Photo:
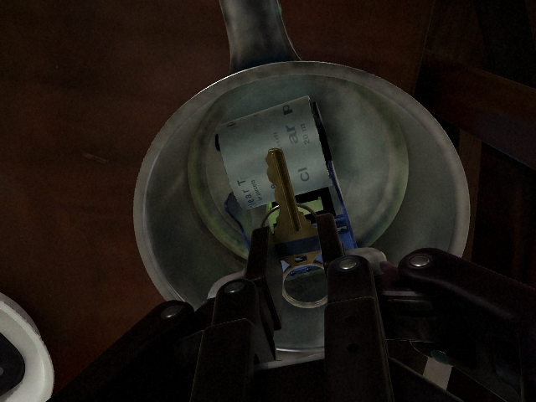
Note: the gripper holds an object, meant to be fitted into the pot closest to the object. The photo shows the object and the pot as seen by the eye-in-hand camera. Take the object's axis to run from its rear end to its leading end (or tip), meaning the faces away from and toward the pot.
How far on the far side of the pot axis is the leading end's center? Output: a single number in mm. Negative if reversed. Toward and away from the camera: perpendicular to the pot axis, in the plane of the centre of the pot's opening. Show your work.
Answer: Leading end at (300, 255), pot at (298, 232)
Gap along the axis ≈ 36.0 mm
Pushed straight in, it lands at (298, 214)
Its miss has a component of 18.1 px closer to the camera
Scale that way ≈ 1.95 px/mm
Offset = 18.1 / 1.95 = 9.3 mm
Final answer: -9.3
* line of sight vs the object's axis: 34 degrees
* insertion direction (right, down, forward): [0.04, -0.41, 0.91]
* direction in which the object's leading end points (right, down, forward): [0.02, -0.45, 0.89]
